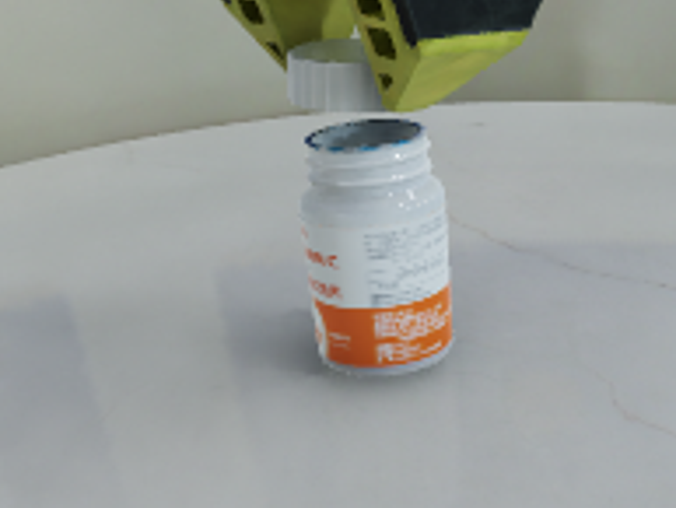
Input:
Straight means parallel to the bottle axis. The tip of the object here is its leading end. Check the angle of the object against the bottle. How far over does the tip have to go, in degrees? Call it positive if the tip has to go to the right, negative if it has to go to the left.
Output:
+5.7°
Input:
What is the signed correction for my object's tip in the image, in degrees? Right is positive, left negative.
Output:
5.7°
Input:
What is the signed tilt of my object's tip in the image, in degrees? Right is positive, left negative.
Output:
-5.7°
